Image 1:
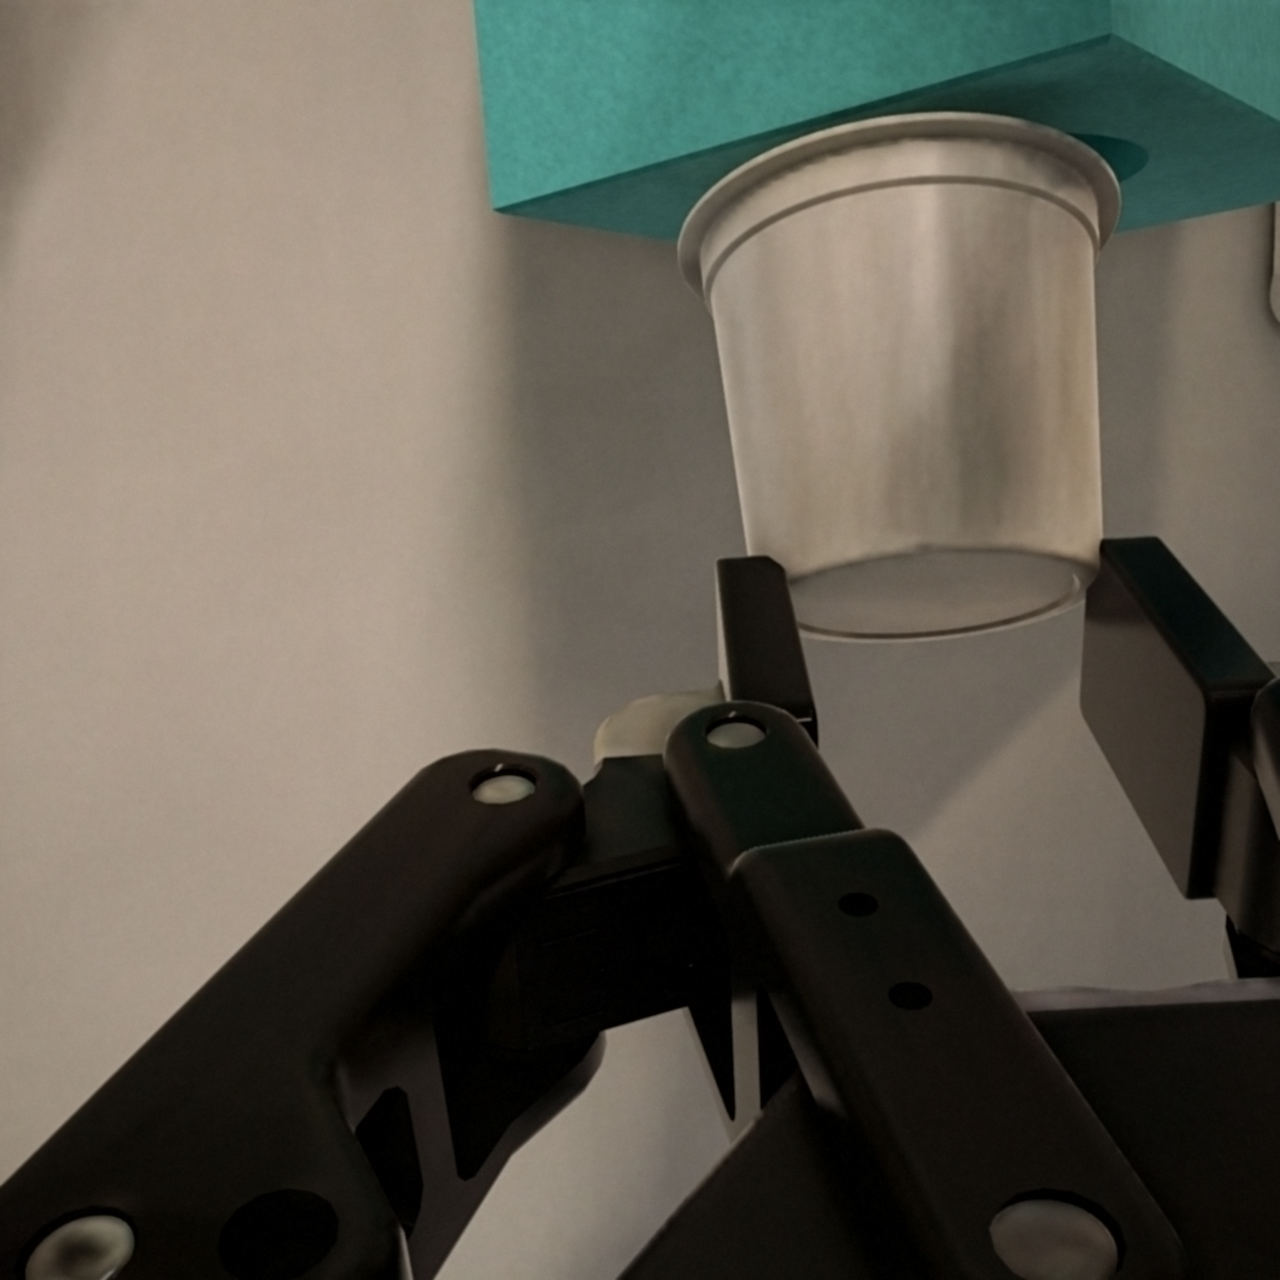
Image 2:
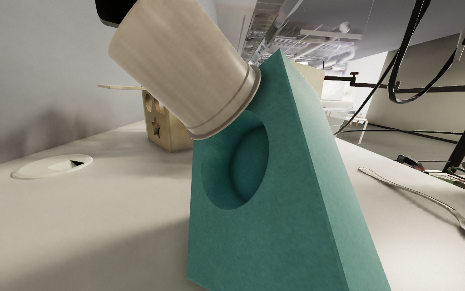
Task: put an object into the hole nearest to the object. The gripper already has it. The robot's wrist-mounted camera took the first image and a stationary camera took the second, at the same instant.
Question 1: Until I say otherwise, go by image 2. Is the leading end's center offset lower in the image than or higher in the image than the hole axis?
higher
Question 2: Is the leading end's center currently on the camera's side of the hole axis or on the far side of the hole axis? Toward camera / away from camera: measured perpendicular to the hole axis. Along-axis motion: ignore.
far side
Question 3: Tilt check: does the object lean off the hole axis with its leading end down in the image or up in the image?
down
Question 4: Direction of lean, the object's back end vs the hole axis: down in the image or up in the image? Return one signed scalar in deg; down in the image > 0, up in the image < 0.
-18
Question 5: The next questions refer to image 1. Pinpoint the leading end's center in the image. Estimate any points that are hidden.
(894, 238)
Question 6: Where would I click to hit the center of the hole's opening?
(936, 189)
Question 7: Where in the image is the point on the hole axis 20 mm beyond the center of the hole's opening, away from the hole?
(946, 341)
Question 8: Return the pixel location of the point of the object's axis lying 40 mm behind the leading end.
(923, 566)
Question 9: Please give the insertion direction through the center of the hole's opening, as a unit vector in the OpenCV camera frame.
[-0.08, -0.99, -0.06]
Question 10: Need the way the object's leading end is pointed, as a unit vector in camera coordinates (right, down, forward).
[-0.04, -0.97, 0.25]
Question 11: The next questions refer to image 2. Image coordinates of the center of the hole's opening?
(227, 156)
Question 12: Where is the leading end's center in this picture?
(219, 101)
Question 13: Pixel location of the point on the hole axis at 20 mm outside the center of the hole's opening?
(194, 148)
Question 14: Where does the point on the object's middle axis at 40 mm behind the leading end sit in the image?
(151, 28)
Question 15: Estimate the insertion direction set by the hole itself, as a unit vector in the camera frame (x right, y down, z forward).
[0.74, 0.24, 0.63]
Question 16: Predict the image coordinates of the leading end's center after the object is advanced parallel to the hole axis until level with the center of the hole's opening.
(234, 108)
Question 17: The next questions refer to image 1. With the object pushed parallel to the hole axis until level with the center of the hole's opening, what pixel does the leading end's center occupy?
(887, 145)
